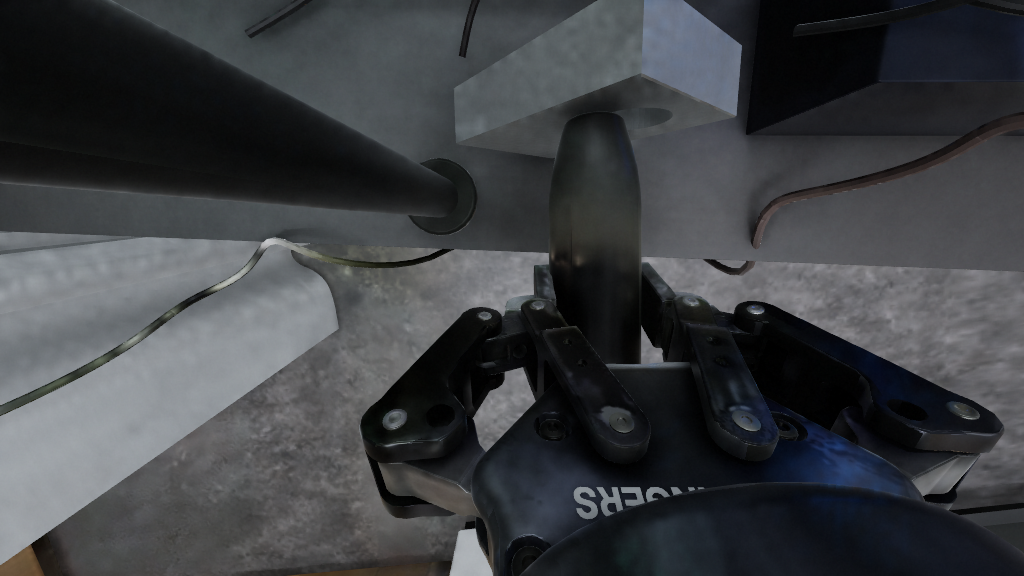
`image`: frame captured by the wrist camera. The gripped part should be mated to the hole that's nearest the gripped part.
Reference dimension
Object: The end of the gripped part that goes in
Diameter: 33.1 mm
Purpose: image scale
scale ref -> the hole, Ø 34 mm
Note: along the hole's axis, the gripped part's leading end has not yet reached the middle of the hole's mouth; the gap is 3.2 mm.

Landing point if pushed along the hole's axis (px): (593, 113)
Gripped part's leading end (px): (593, 121)
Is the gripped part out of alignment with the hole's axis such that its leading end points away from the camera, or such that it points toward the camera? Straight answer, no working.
Away
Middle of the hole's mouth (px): (631, 120)
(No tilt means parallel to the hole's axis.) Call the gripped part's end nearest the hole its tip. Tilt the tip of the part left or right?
Right
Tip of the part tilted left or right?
Left
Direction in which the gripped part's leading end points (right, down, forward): [-0.02, -1.00, -0.07]
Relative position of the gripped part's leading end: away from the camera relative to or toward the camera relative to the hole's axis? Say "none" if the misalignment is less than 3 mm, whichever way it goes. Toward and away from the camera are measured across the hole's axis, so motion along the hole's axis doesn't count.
Toward
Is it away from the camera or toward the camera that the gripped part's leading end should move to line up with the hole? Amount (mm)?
Away, 14.9 mm
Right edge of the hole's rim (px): (672, 116)
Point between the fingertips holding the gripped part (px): (587, 282)
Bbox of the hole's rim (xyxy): [592, 107, 672, 130]
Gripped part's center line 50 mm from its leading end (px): (593, 240)
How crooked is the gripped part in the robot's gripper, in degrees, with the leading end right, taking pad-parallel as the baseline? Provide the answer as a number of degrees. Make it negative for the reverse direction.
0
